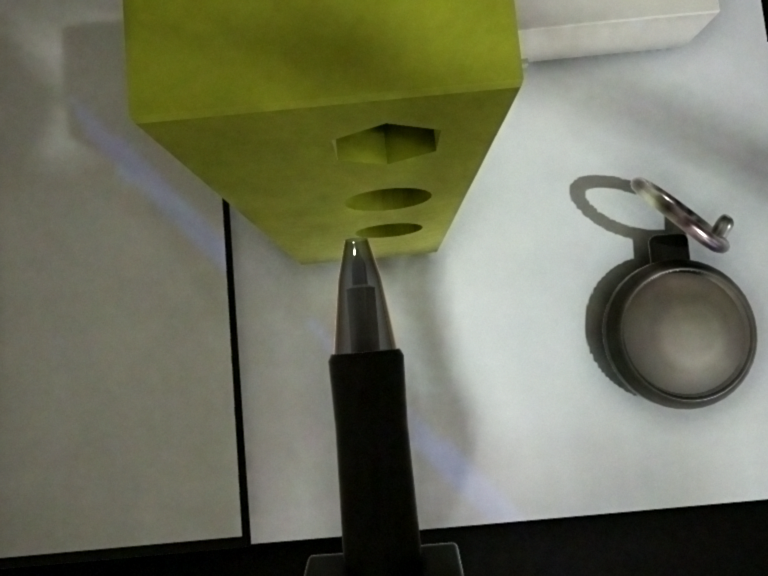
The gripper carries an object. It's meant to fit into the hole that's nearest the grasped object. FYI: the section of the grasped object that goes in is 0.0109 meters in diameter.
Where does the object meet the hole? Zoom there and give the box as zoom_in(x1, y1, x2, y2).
zoom_in(150, 110, 550, 510)
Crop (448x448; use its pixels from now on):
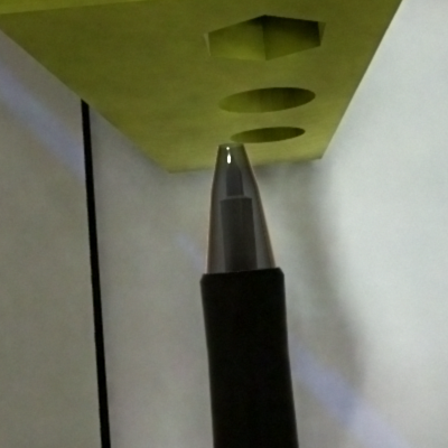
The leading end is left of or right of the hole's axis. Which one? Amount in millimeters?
left, 5.2 mm
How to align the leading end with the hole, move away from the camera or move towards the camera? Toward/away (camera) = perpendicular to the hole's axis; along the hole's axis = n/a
towards
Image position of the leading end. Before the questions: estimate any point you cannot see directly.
(231, 145)
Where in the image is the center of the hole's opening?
(266, 101)
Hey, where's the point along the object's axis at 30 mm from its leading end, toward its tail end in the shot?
(249, 370)
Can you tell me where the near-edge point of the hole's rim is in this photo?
(267, 87)
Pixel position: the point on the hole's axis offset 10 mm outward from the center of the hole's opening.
(273, 176)
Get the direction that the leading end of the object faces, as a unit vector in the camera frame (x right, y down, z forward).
[-0.09, -0.99, 0.09]
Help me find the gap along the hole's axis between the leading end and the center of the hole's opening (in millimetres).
4.8 mm
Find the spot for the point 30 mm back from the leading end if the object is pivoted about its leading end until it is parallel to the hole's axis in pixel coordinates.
(251, 370)
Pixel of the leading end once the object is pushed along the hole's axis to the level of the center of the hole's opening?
(228, 110)
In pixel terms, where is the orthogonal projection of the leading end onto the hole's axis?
(270, 136)
